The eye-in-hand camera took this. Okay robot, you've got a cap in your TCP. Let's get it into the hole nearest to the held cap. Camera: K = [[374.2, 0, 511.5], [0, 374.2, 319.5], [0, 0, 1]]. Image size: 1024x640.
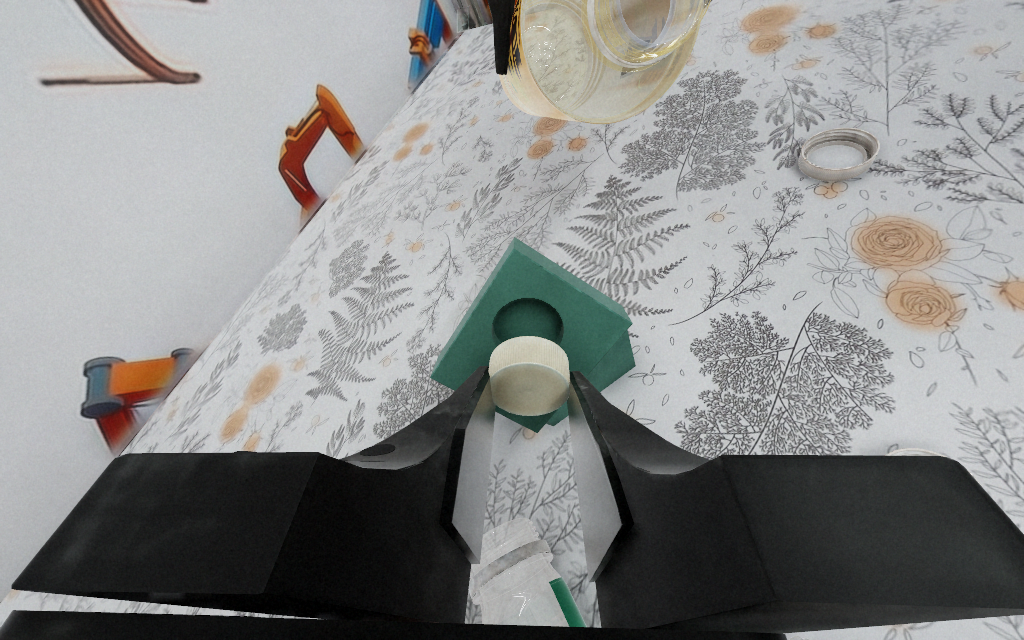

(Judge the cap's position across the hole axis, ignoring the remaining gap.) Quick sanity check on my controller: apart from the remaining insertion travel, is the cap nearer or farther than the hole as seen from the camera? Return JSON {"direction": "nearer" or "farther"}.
{"direction": "farther"}

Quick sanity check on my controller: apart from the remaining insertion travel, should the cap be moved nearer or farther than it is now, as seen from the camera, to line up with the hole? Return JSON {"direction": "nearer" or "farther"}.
{"direction": "nearer"}

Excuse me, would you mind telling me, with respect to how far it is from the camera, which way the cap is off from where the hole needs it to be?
Too far from the camera

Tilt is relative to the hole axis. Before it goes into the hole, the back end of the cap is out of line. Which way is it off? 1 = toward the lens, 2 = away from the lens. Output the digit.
2

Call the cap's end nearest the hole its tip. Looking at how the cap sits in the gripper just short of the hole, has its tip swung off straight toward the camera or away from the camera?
Its tip has swung 15° toward the camera.

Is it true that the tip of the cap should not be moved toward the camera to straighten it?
Yes
